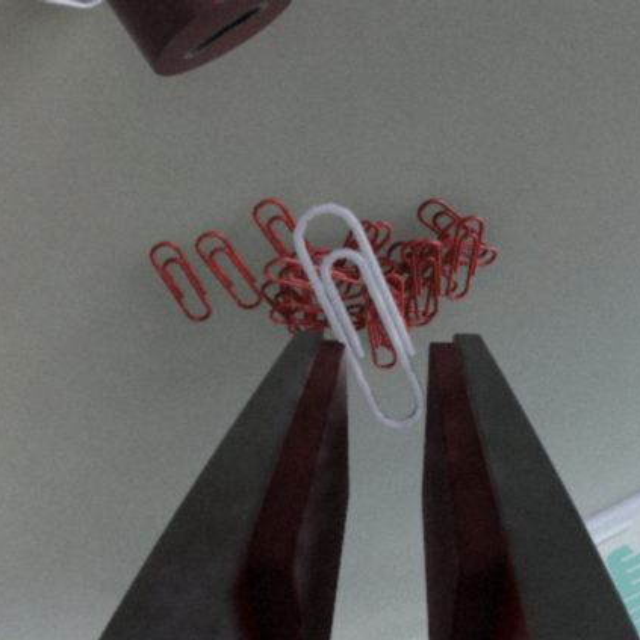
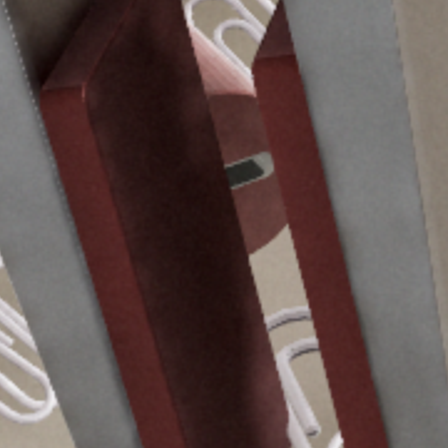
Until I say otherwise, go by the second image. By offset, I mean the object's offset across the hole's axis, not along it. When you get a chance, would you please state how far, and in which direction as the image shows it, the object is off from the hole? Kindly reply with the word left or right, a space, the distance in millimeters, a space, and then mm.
left 2 mm
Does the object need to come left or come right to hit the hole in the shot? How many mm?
Right, 2 mm
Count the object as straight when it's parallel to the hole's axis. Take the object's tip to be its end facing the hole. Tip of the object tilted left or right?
Right
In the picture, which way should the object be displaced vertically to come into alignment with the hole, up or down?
Up
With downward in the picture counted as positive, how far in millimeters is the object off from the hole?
+3 mm
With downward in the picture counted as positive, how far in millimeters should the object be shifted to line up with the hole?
-3 mm
